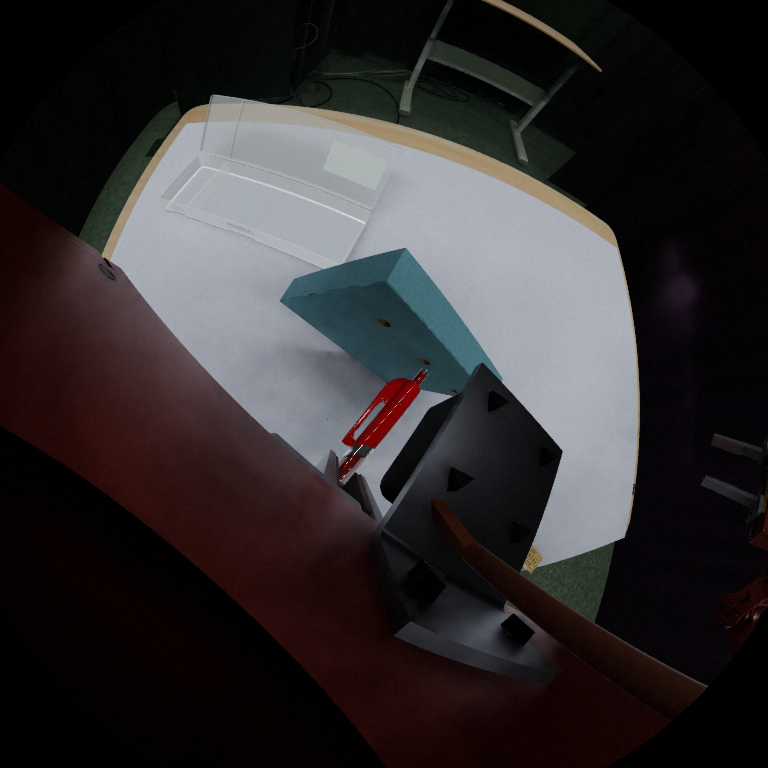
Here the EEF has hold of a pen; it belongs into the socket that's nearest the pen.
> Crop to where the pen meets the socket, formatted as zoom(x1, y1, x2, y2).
zoom(370, 330, 470, 430)
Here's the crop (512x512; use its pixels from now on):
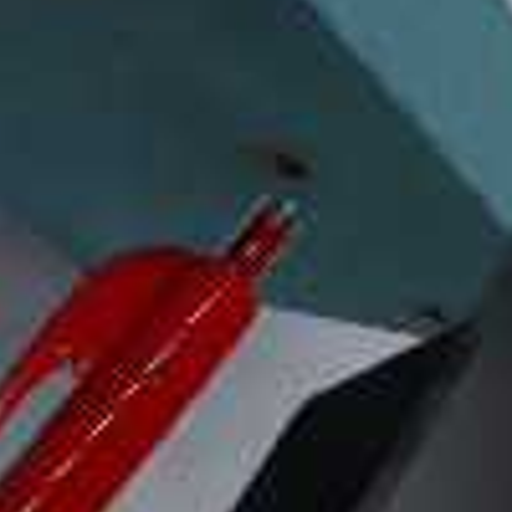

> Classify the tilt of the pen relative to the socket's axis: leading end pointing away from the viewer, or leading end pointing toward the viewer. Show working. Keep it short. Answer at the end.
If it were straight, the pen would be seen about 72° from end-on
It's seen about 65° from end-on
Its tail end leans 72 - 65 = 7° toward the viewer, so its leading end points away from the viewer
So: away

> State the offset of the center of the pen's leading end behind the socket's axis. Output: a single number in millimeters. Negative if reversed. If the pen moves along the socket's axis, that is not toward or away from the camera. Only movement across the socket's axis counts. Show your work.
Leading end at (287, 205), socket at (278, 163)
Gap along the axis ≈ 4.6 mm
Pushed straight in, it lands at (303, 169)
Its miss has a component of 3.9 px toward the viewer
Scale that way ≈ 2.99 px/mm
Offset = 3.9 / 2.99 = 1.3 mm
So: -1.3

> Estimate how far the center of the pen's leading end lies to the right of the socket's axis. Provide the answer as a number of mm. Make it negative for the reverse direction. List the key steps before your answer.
Leading end at (287, 205), socket at (278, 163)
Gap along the axis ≈ 4.6 mm
Pushed straight in, it lands at (303, 169)
Its miss has a component of 25.5 px to the right
Scale that way ≈ 8.85 px/mm
Offset = 25.5 / 8.85 = 2.9 mm
So: 2.9
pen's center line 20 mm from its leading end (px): (181, 337)
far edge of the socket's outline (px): (274, 172)
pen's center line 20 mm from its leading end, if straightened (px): (215, 365)
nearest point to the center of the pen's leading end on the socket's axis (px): (262, 198)
